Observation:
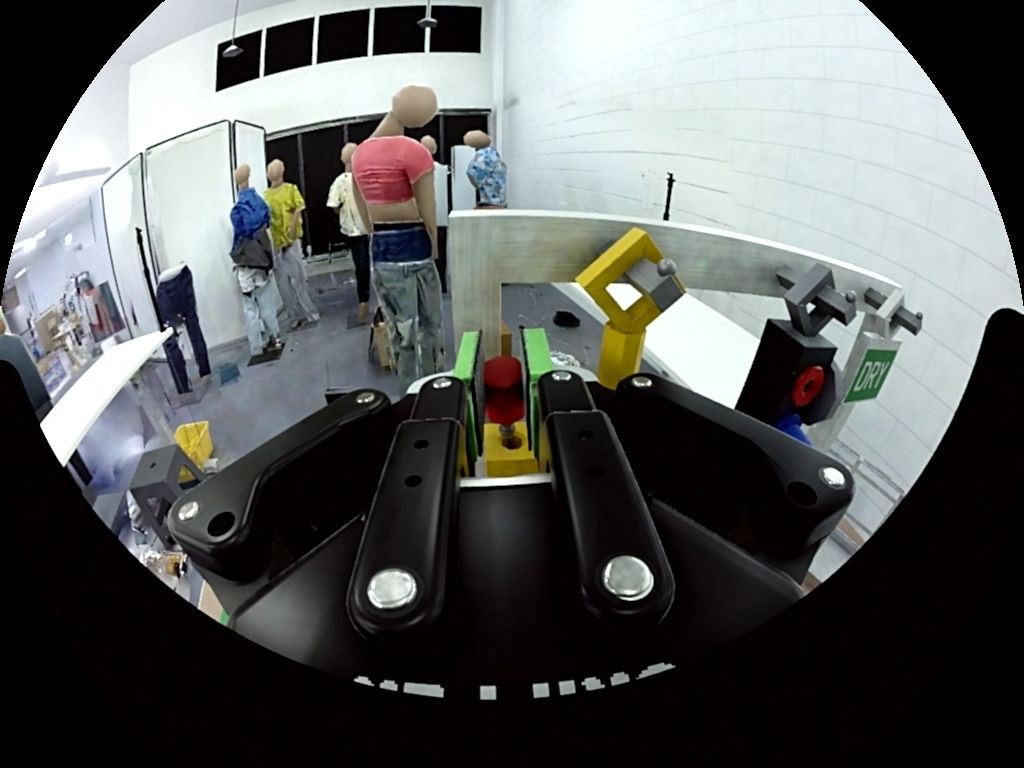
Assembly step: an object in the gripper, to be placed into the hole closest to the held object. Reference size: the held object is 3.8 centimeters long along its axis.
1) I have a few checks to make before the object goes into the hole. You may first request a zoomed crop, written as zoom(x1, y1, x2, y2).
zoom(450, 350, 560, 460)
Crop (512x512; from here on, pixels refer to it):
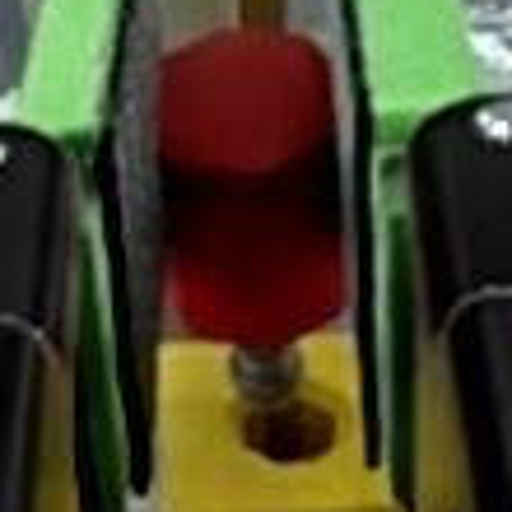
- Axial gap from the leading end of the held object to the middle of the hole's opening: 3 mm
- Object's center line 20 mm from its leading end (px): [256, 254]
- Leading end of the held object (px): [269, 399]

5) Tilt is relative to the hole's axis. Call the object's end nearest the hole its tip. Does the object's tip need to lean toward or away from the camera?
It needs to lean toward the camera.

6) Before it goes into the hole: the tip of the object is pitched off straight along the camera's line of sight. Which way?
Away from the lens
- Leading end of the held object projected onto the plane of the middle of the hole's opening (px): [269, 421]

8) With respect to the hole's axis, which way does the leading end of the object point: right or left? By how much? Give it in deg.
3° right
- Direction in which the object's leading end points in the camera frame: [0.05, 0.71, 0.71]
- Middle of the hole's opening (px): [290, 418]
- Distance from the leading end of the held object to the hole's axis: 2 mm
